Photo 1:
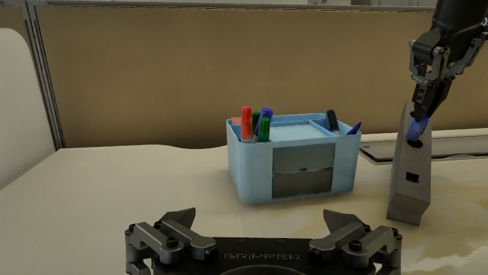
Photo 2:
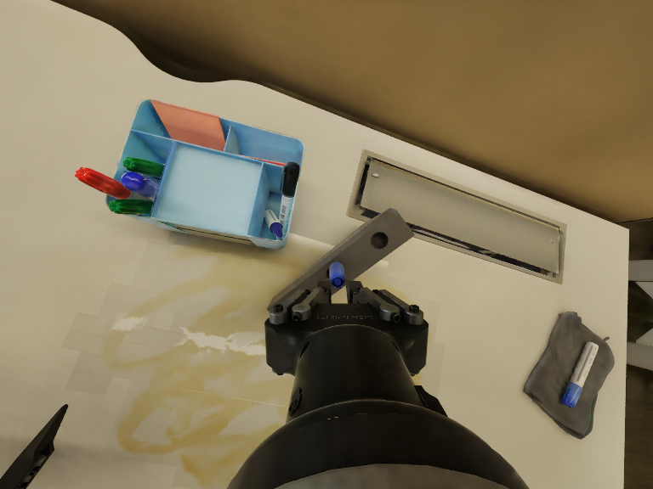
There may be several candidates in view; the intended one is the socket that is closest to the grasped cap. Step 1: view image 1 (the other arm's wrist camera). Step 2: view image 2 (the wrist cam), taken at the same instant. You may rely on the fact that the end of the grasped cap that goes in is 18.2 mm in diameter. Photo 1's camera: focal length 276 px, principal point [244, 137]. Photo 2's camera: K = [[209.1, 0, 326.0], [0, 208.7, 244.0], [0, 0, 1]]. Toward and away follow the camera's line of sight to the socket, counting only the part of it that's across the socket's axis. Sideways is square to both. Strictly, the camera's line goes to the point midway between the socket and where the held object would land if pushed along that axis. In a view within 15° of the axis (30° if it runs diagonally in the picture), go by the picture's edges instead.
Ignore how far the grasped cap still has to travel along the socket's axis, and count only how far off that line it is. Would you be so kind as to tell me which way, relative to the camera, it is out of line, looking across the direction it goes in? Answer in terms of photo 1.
Away from the camera

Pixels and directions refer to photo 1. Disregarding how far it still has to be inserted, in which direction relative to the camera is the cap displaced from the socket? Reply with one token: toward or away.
away
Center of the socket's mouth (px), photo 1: [414, 142]
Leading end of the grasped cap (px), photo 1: [411, 137]
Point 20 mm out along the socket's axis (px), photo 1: [419, 133]
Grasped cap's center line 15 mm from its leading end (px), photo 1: [415, 130]
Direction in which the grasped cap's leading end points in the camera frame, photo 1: [0.05, 0.73, 0.68]
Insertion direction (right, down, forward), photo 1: [0.06, 0.72, 0.69]
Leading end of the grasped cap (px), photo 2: [336, 268]
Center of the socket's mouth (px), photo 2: [334, 274]
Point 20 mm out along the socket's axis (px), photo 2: [334, 280]
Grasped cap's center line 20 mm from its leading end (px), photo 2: [337, 274]
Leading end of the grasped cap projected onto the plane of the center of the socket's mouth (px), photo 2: [336, 267]
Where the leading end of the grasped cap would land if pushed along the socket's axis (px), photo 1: [411, 138]
